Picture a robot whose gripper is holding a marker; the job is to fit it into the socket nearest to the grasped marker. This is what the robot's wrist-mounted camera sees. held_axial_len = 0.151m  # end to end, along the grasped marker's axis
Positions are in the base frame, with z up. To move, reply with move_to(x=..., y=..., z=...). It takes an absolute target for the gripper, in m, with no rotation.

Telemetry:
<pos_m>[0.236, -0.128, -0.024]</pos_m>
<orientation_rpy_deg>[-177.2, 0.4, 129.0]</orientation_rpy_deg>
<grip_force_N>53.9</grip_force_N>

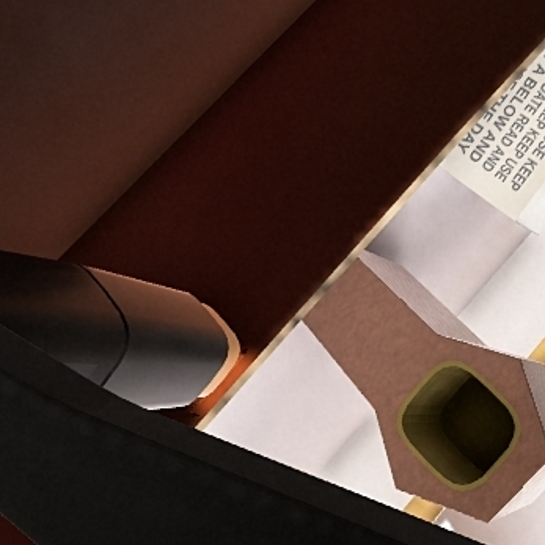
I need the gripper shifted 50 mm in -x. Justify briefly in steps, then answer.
Now at [0.236, -0.128, -0.024]
Move by [-0.050, 0.000, 0.000]
x: 0.236 - 0.050 = 0.186
y: -0.128 + 0.000 = -0.128
z: -0.024 + 0.000 = -0.024
Answer: move_to(x=0.186, y=-0.128, z=-0.024)

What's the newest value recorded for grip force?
53.9 N
